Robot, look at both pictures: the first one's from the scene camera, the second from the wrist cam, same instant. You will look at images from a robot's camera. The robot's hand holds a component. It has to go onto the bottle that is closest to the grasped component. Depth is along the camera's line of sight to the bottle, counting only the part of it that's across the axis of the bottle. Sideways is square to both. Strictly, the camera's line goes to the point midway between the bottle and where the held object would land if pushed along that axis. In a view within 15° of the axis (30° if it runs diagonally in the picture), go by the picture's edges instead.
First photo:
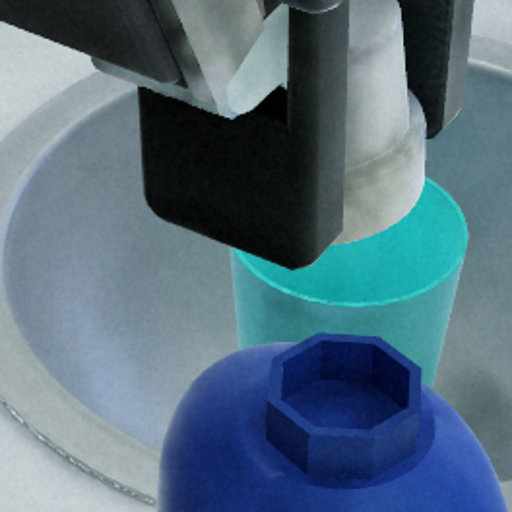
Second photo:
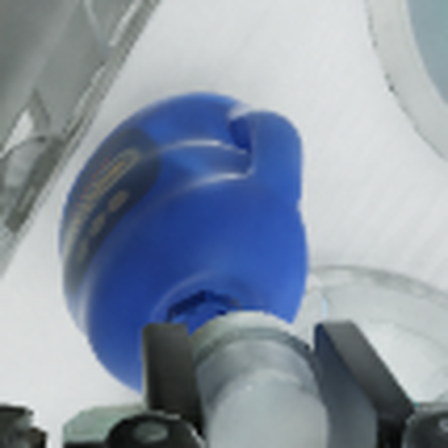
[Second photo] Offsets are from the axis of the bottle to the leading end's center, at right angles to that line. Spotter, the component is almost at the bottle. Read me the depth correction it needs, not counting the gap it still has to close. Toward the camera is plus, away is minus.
-5.5 mm

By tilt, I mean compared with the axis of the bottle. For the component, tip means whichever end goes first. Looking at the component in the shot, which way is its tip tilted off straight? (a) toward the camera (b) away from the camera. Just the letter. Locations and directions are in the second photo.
b

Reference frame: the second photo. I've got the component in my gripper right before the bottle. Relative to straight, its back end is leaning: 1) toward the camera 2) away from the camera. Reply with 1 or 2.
1

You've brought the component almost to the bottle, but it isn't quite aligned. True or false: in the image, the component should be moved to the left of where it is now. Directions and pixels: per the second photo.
True

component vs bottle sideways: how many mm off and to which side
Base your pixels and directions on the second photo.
3.6 mm, right

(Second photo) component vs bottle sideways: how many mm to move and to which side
3.6 mm, left
